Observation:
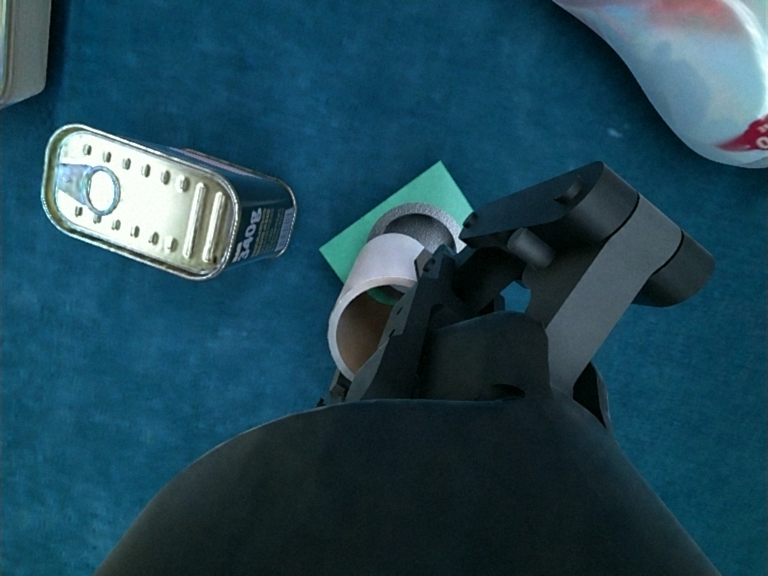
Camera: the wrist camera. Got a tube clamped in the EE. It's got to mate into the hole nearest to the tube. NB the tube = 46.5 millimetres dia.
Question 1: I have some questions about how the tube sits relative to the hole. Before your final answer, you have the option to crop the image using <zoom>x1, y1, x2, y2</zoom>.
<zoom>300, 170, 490, 360</zoom>
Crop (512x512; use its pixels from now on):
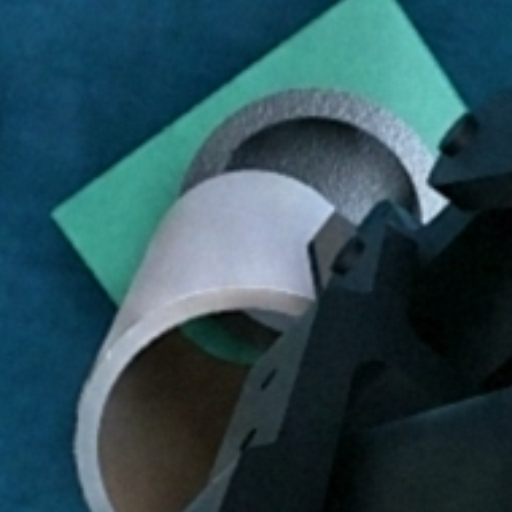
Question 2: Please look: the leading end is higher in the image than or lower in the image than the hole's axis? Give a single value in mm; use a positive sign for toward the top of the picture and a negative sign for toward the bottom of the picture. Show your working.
Leading end at [252, 276], hole at [311, 228]
Gap along the axis ≈ 6.2 mm
Pushed straight in, it lands at [254, 271]
Its miss has a component of 44.5 px toward the bottom of the picture
Scale that way ≈ 4.45 px/mm
Offset = 44.5 / 4.45 = 10.0 mm
Answer: -10.0
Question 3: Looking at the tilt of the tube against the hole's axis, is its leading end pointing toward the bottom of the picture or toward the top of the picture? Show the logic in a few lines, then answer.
Leading end at [252, 276]
50 mm back along its center line: [251, 346]
If it were straight, that would be at [234, 326]
The difference has a component of 20.6 px toward the bottom of the picture
At about 5.63 px/mm, that's 20.6 / 5.63 = 3.7 mm
Its rear end leans asin(3.7 / 50) = 4° that way, so its leading end points toward the top of the picture
Answer: up
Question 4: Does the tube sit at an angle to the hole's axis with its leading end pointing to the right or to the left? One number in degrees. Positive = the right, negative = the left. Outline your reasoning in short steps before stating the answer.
Leading end at [252, 276]
50 mm back along its center line: [251, 346]
If it were straight, that would be at [234, 326]
The difference has a component of 16.5 px to the right
At about 5.77 px/mm, that's 16.5 / 5.77 = 2.9 mm
Its rear end leans asin(2.9 / 50) = 3° that way, so its leading end points to the left
Answer: -3
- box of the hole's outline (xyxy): [202, 116, 422, 335]
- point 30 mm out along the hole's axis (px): [310, 247]
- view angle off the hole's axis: 7 deg
